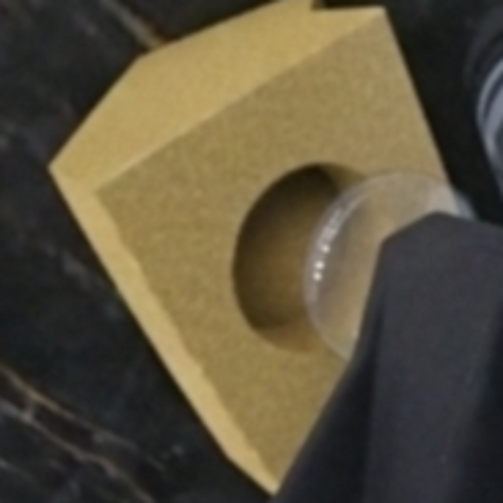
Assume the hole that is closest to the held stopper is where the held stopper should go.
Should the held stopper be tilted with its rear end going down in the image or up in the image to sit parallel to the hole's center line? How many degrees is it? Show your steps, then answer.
Leading end at (390, 270)
10 mm back along its center line: (420, 280)
If it were straight, that would be at (425, 282)
The difference has a component of 0.5 px up in the image
At about 5.66 px/mm, that's 0.5 / 5.66 = 0.1 mm
Its rear end leans asin(0.1 / 10) = 1° that way, so its leading end points down in the image
Final answer: Down, 1 deg
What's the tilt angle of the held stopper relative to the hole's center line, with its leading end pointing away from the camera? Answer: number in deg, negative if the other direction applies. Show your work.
Leading end at (390, 270)
10 mm back along its center line: (420, 280)
If it were straight, that would be at (425, 282)
The difference has a component of 4.6 px toward the camera
At about 4.12 px/mm, that's 4.6 / 4.12 = 1.1 mm
Its rear end leans asin(1.1 / 10) = 6° that way, so its leading end points away from the camera
Final answer: 6
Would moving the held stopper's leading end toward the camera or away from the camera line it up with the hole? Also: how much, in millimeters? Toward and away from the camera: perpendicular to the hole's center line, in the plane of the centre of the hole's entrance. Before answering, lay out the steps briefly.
Leading end at (390, 270), hole at (318, 259)
Gap along the axis ≈ 19.9 mm
Pushed straight in, it lands at (330, 248)
Its miss has a component of 7.1 px away from the camera
Scale that way ≈ 3.95 px/mm
Offset = 7.1 / 3.95 = 1.8 mm
Final answer: Toward, 1.8 mm
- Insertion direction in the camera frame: [-0.67, -0.16, 0.73]
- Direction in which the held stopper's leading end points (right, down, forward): [-0.59, -0.11, 0.80]
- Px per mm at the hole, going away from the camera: 4.0
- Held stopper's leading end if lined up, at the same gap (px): (377, 282)
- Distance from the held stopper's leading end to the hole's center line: 3.4 mm
